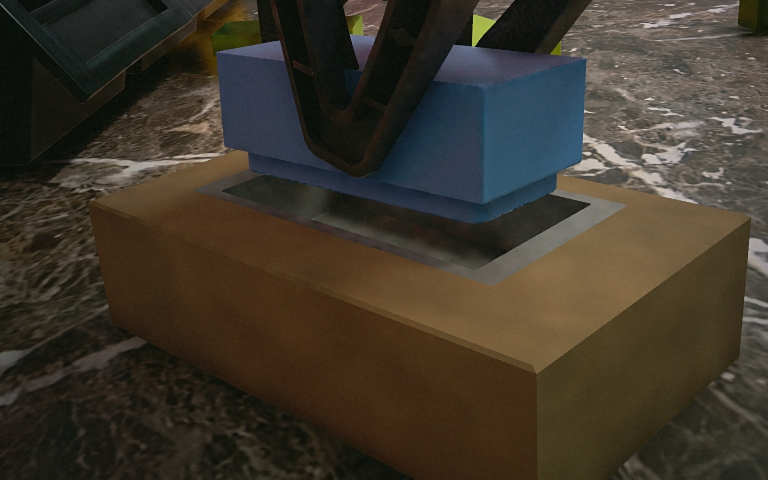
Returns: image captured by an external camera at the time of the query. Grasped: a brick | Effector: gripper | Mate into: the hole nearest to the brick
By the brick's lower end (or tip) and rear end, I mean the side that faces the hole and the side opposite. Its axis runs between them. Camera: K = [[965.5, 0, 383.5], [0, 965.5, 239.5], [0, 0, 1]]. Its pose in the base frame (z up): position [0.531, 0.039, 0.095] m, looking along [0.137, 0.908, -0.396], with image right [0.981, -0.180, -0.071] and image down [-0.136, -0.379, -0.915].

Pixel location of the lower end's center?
(395, 178)
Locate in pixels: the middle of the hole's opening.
(395, 197)
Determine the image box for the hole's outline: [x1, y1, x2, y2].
[220, 145, 592, 270]
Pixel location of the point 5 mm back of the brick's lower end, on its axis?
(394, 153)
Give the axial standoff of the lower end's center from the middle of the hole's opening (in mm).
3.7 mm
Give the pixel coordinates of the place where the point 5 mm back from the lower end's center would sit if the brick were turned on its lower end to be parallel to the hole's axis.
(393, 154)
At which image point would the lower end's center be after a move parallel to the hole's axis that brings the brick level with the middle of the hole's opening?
(396, 196)
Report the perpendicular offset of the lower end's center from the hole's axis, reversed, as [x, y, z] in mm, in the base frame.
[-0.2, -0.2, 0.0]
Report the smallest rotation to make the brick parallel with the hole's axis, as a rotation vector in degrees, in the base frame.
[3, -3, 0]
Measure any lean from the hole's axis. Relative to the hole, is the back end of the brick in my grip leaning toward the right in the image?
Yes
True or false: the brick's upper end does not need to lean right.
true
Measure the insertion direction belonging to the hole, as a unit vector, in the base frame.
[0.00, 0.00, -1.00]
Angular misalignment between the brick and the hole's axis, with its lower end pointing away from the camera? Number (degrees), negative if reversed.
-3
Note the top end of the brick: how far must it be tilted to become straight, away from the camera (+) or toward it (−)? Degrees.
-3°
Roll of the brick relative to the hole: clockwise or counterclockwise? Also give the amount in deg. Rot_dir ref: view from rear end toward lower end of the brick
Counterclockwise, 3°
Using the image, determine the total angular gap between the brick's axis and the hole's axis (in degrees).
4°
